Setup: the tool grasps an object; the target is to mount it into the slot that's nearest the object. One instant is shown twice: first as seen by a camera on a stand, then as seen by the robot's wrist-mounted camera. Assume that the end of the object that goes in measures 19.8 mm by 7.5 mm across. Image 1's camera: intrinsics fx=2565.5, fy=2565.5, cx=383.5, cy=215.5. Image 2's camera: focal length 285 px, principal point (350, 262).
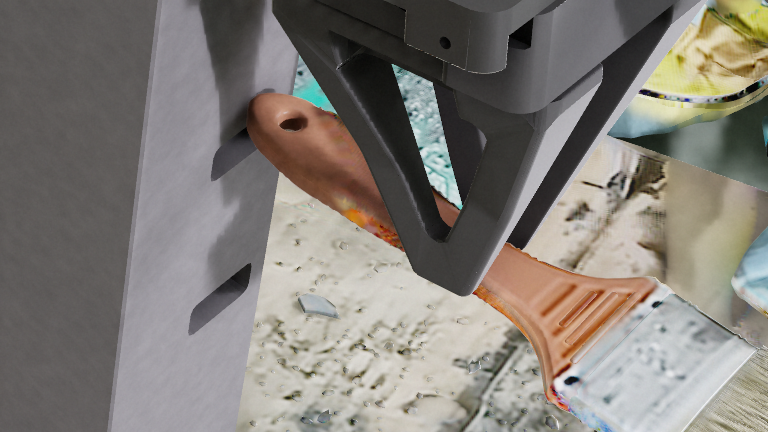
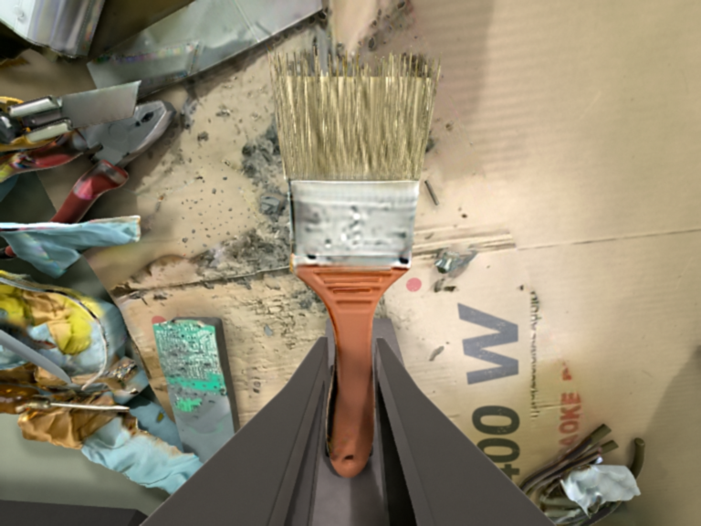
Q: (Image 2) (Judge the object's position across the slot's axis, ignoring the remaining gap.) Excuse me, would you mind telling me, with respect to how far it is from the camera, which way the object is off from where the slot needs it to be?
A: Too near the camera
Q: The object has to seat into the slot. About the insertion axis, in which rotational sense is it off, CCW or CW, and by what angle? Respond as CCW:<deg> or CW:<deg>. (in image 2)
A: CCW:5
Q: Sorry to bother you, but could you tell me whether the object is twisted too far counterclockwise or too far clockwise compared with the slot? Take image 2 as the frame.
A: Counterclockwise
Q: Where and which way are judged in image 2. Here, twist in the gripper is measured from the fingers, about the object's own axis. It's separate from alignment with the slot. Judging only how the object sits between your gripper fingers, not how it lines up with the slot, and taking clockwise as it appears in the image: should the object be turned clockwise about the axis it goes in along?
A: Yes
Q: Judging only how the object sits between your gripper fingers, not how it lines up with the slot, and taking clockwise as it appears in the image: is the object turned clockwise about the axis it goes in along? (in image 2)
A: No
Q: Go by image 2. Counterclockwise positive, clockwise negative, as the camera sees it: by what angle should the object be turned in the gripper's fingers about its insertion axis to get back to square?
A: -7°
